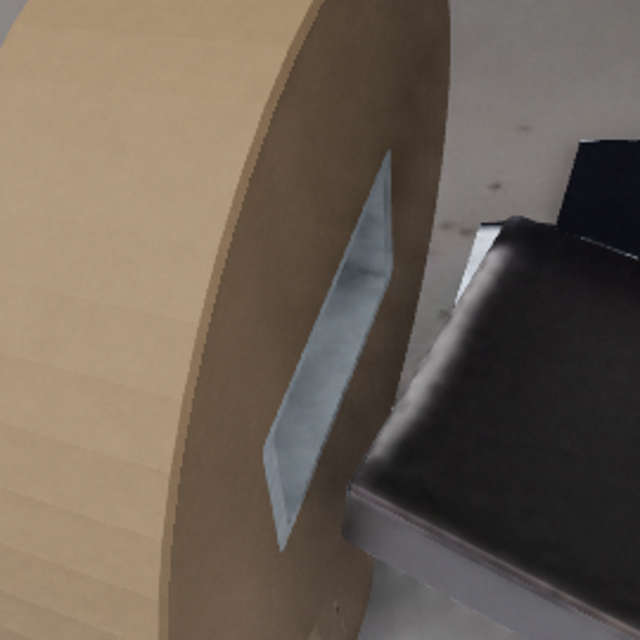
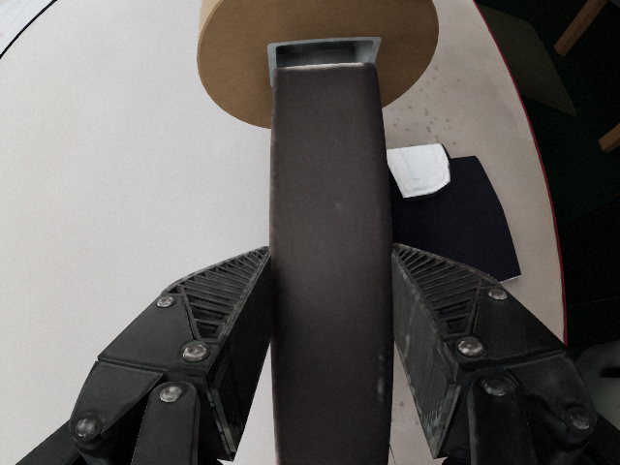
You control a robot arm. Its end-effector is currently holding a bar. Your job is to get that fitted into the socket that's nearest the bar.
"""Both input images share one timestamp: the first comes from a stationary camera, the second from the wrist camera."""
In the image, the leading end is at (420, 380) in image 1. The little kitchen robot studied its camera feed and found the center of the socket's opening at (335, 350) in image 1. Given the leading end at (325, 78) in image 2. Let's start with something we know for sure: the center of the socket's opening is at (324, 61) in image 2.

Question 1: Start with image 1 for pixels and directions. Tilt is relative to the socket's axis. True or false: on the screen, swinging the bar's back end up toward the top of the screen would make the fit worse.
False

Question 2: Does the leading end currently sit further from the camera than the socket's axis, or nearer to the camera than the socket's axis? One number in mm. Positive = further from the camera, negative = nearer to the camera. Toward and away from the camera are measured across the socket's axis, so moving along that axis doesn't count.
-0.8

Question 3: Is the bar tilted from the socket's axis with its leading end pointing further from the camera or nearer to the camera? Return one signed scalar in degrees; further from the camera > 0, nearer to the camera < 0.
-2.5

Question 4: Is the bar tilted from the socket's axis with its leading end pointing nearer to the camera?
Yes

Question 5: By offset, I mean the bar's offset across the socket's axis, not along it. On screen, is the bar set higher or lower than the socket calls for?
lower

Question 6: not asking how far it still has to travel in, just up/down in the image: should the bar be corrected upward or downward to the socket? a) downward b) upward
b

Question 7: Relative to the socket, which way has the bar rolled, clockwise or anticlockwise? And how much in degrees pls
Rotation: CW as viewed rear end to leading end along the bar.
9.6° anticlockwise
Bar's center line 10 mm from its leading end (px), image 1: (502, 417)
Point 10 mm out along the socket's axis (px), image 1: (416, 367)
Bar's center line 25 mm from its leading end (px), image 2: (328, 129)
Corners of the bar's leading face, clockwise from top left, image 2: (272, 67), (376, 61), (372, 90), (282, 95)
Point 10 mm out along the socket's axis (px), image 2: (329, 76)
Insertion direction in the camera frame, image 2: [-0.19, -0.94, 0.28]
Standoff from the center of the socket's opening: 11.0 mm
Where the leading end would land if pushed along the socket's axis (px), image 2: (320, 61)
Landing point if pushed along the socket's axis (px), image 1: (331, 360)

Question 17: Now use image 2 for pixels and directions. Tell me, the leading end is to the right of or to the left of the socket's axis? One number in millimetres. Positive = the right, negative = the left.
-1.5

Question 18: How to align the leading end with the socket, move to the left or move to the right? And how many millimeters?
1.5 mm right
